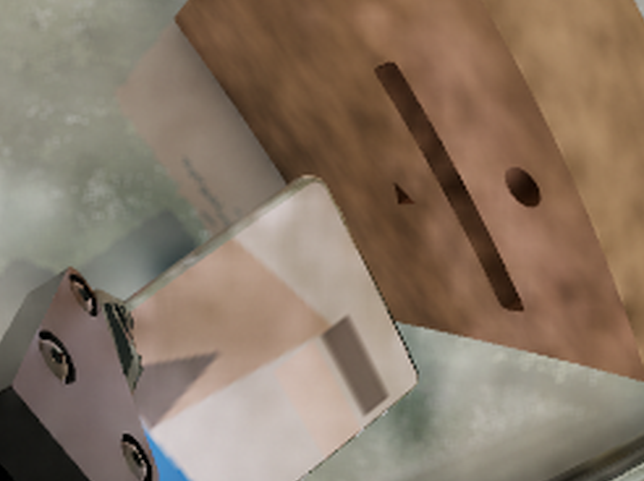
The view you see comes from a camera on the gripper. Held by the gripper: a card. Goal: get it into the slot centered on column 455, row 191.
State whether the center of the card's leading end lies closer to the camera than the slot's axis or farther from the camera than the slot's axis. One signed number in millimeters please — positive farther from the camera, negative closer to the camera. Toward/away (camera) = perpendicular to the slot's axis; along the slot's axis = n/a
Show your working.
Leading end at (371, 281), slot at (455, 191)
Gap along the axis ≈ 22.4 mm
Pushed straight in, it lands at (433, 233)
Its miss has a component of 43.0 px farther from the camera
Scale that way ≈ 2.0 px/mm
Offset = 43.0 / 2.0 = 21.5 mm
So: 21.5
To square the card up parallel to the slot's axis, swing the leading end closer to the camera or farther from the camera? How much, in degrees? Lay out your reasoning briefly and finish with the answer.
If it were straight, the card would be seen about 68° from end-on
It's seen about 67° from end-on
Its rear end leans 68 - 67 = 1° closer to the camera, so its leading end points farther from the camera
So: closer, 1°
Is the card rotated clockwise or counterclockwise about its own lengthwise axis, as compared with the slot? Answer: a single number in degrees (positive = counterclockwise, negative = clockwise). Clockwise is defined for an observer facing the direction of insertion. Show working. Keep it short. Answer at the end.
Across its leading end, its midline runs from (315, 173) to (416, 375)
Matched to the slot, that would run from (307, 174) to (425, 379)
So it's rolled about 8° clockwise
So: -8
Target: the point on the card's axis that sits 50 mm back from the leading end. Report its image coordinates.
(212, 402)
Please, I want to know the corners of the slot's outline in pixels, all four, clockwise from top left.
(372, 68), (393, 59), (526, 312), (502, 308)
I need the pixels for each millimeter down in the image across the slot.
4.4
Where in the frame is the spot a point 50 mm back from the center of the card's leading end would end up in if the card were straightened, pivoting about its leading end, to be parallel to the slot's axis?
(213, 403)
